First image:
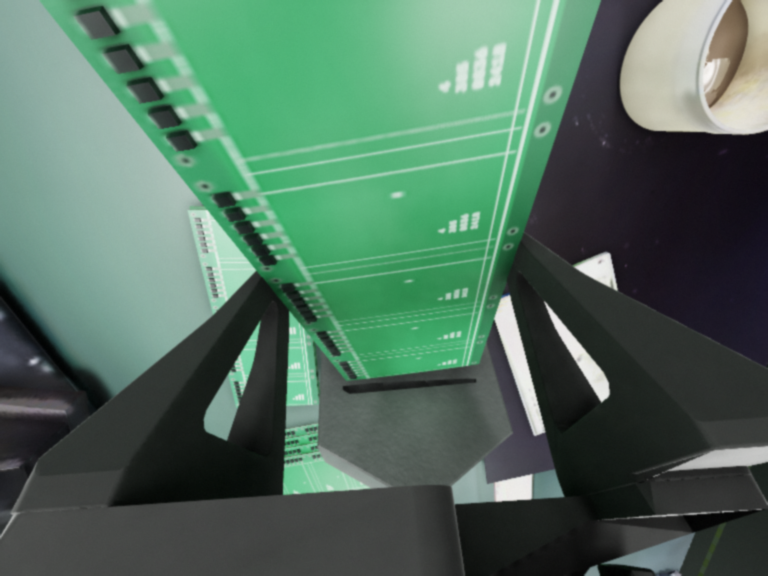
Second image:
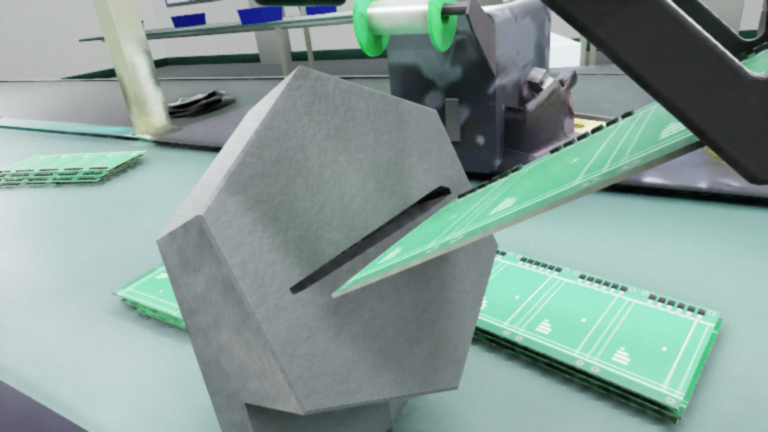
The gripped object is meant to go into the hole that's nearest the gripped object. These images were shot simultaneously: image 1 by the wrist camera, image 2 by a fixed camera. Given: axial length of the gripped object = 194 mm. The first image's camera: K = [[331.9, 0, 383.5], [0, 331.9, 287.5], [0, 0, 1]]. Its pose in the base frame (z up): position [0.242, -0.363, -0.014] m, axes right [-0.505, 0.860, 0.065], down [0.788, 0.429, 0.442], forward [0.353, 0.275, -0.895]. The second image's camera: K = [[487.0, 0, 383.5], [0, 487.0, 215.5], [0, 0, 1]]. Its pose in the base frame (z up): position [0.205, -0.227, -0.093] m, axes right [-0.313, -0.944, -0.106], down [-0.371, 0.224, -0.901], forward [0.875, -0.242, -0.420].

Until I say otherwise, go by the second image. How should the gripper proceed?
Tilt the gripped object's back end 8° toward the bottom of the picture and 9° nearer to the camera, pivoting on its leading end. Shift the gripped object 4 mm toward the top of the picture. Then push it straight in.
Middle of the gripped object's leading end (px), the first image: (411, 371)
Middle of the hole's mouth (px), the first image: (410, 384)
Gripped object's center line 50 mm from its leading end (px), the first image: (405, 339)
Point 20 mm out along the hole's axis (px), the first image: (414, 370)
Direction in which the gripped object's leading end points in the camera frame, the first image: [0.13, 0.52, 0.84]
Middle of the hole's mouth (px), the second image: (383, 233)
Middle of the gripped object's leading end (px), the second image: (405, 238)
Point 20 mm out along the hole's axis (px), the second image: (422, 222)
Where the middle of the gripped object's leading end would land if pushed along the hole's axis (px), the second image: (387, 243)
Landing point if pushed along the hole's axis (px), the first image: (410, 378)
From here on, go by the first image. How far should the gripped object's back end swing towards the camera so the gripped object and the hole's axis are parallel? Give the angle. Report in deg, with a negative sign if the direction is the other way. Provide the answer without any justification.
-9
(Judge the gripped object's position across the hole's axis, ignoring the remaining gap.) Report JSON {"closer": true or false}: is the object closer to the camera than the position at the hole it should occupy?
{"closer": false}
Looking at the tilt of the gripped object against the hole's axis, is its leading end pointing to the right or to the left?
Right
